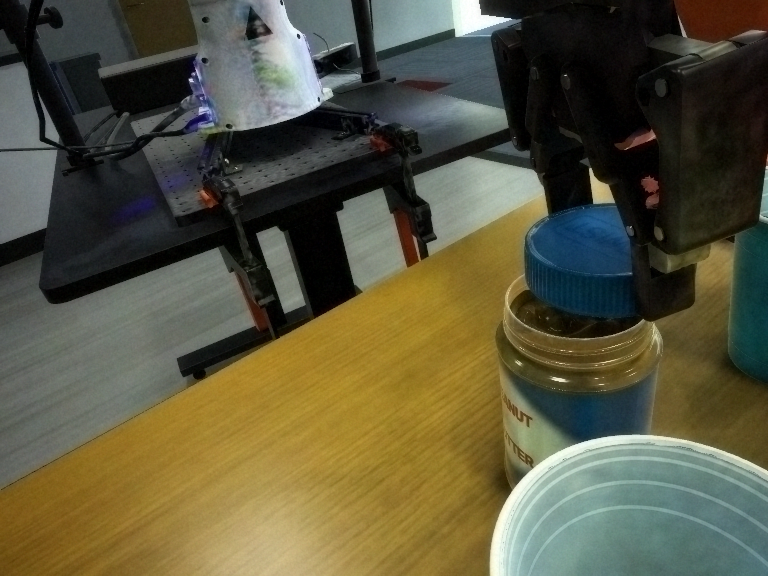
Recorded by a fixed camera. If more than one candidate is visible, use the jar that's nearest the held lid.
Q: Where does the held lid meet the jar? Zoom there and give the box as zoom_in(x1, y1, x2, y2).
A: zoom_in(408, 110, 768, 470)
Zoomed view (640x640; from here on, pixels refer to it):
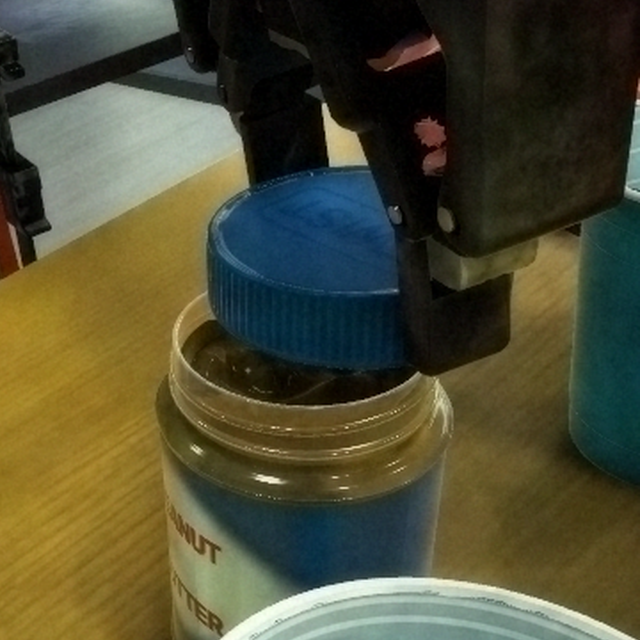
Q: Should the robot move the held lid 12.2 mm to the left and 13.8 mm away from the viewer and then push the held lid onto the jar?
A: No. That move goes the wrong way. Shift the held lid 12.2 mm to the left and 13.8 mm toward the viewer. Then guide it straight on.
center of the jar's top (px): [298, 332]
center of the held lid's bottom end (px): [351, 289]
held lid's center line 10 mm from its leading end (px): [352, 255]
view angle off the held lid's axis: 59 deg
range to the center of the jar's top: 26.1 cm
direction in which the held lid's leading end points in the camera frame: [0.18, 0.84, 0.51]
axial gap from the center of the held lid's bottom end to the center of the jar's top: 4.8 mm
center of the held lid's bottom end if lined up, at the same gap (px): [299, 316]
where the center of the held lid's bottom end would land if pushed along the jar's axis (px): [350, 305]
